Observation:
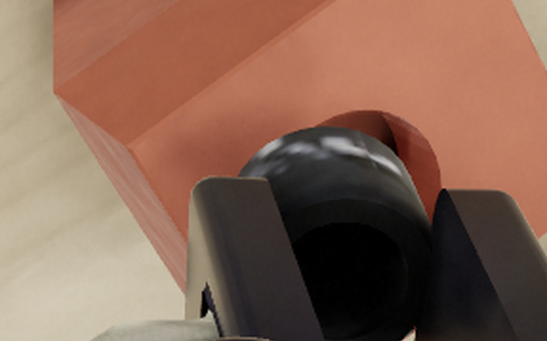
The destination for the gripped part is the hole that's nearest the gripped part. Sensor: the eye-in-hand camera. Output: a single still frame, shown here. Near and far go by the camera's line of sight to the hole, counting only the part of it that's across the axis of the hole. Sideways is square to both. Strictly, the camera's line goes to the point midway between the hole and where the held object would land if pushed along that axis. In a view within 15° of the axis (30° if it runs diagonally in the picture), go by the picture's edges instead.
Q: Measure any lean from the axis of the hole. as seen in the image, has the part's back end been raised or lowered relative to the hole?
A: it's been lowered.
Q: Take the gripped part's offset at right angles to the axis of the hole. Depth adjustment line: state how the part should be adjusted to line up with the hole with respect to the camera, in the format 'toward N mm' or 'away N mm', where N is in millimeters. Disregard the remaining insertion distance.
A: away 11.9 mm
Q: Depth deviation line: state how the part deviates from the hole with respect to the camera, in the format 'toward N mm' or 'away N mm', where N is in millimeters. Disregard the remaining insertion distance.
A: toward 11.9 mm
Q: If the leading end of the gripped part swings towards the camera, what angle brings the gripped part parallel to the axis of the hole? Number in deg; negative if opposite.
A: 13
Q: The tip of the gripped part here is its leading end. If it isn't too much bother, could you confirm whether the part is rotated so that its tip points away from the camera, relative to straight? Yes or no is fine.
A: Yes
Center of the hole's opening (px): [352, 206]
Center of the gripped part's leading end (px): [320, 212]
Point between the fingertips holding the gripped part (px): [343, 270]
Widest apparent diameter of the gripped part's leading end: 191 px
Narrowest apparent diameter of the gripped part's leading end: 167 px
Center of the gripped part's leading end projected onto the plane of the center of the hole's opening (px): [267, 177]
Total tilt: 21 degrees
